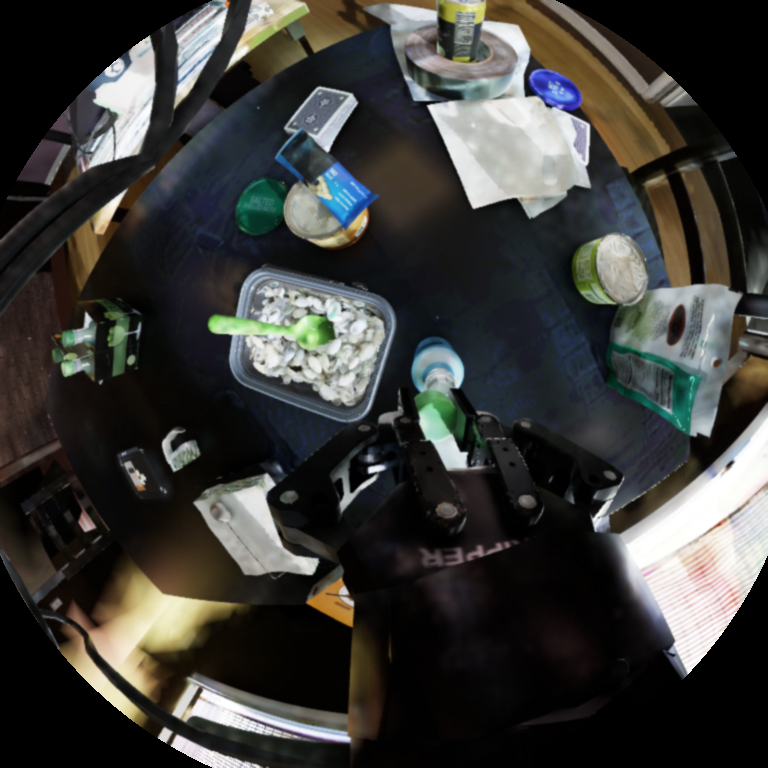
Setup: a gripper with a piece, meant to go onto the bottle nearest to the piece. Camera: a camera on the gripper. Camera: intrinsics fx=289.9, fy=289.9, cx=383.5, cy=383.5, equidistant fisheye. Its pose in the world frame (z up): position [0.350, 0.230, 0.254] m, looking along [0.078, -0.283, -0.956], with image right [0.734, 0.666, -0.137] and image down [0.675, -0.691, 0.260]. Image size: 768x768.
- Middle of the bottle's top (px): (442, 394)
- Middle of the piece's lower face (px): (430, 409)
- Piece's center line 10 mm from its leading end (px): (433, 416)
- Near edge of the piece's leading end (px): (428, 389)
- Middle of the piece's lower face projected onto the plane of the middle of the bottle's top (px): (429, 395)
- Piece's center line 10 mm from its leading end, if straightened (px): (430, 415)

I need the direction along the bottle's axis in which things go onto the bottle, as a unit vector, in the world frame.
[0.00, 0.00, -1.00]

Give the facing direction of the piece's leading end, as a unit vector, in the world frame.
[-0.13, -0.10, -0.99]

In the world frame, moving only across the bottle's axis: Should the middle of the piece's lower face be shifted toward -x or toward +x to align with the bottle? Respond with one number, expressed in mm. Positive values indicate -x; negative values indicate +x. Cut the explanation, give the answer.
-5.8

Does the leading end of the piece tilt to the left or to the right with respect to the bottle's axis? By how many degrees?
9° left

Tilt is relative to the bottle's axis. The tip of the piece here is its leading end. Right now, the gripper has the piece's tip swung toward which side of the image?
Left
